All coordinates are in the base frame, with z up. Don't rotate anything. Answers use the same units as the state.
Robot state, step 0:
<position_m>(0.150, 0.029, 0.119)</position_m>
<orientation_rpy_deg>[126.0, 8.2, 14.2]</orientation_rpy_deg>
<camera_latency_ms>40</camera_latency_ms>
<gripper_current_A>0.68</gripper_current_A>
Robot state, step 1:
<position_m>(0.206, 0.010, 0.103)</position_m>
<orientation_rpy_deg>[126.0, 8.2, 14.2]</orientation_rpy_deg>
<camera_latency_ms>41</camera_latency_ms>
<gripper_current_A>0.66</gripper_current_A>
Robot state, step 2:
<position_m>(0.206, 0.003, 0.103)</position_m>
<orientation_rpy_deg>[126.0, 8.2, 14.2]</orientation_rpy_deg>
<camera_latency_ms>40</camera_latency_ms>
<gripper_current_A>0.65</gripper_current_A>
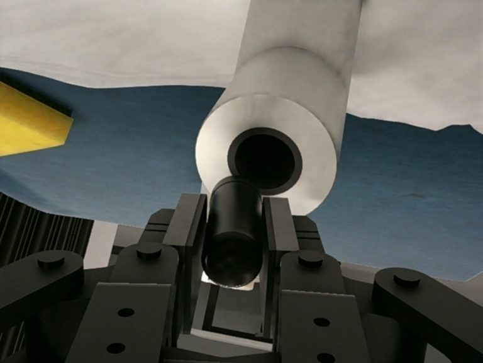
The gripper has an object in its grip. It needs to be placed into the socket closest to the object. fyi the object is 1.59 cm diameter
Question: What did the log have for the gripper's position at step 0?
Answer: (0.150, 0.029, 0.119)
